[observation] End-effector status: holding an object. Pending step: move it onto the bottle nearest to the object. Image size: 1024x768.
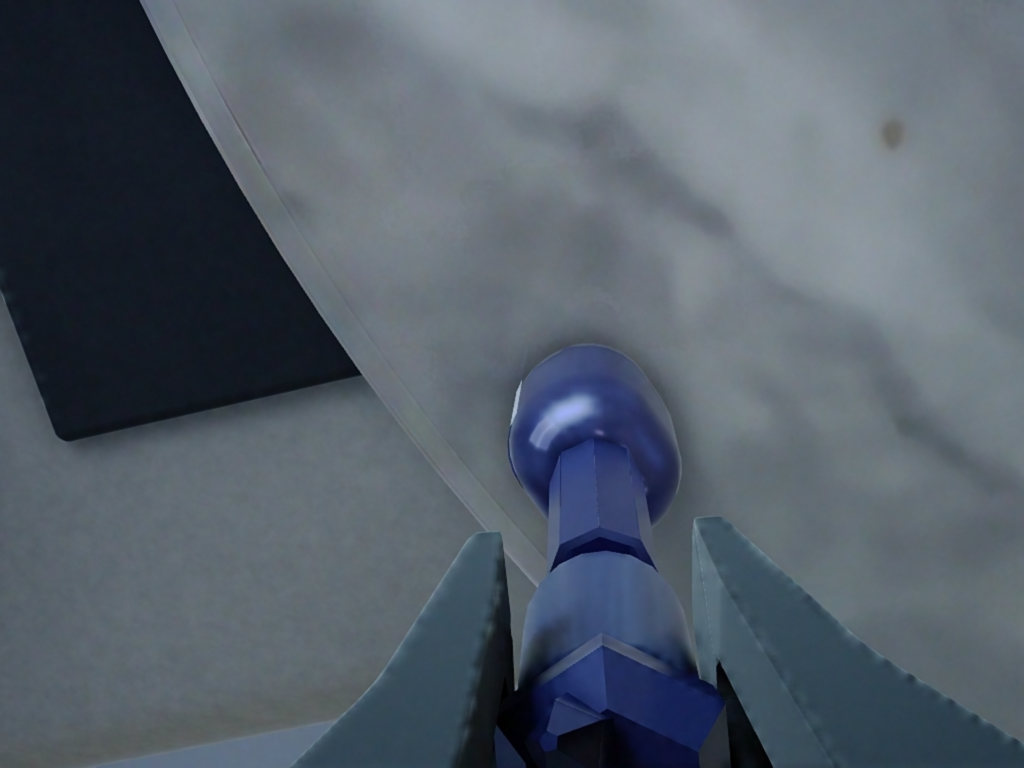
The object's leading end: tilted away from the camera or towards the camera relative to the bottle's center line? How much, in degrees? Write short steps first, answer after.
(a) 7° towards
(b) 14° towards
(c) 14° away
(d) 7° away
If it were straight, the object would be seen about 29° from end-on
It's seen about 15° from end-on
Its back end leans 29 - 15 = 14° towards the camera, so its leading end points away from the camera
Answer: c

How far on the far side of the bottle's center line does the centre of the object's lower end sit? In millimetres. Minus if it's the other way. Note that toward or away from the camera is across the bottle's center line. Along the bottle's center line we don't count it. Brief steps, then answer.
Leading end at [604, 629], bottle at [602, 578]
Gap along the axis ≈ 15.4 mm
Pushed straight on, it lands at [602, 575]
Its miss has a component of 3.4 px towards the camera
Scale that way ≈ 6.4 px/mm
Offset = 3.4 / 6.4 = 0.5 mm
Answer: -0.5
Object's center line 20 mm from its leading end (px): [607, 675]
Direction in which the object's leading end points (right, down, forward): [0.07, -0.04, 1.00]
